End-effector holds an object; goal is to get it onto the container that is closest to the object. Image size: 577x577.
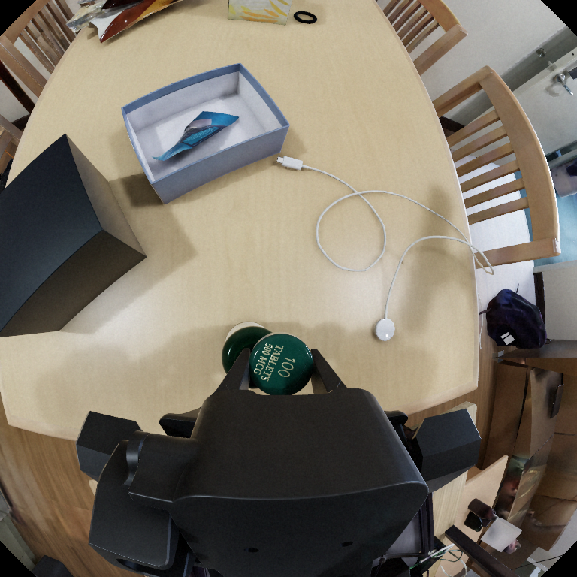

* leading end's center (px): (280, 360)
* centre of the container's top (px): (256, 365)
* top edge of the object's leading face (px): (280, 331)
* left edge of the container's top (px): (233, 365)
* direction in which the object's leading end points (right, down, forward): [-0.07, 0.07, 1.00]
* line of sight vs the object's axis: 12 degrees
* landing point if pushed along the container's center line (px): (278, 359)
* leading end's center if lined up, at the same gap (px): (257, 367)
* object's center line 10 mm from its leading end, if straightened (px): (282, 363)
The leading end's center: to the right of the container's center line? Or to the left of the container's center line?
right
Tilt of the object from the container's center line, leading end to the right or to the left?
right
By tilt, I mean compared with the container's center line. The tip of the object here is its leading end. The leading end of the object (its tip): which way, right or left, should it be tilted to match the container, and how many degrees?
Left, 8°
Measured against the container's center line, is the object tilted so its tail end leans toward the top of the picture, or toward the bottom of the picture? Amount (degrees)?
0 degrees
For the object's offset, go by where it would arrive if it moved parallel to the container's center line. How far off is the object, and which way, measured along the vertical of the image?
4.0 mm toward the top
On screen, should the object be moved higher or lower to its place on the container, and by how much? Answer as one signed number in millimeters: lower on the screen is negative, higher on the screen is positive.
-4.0 mm
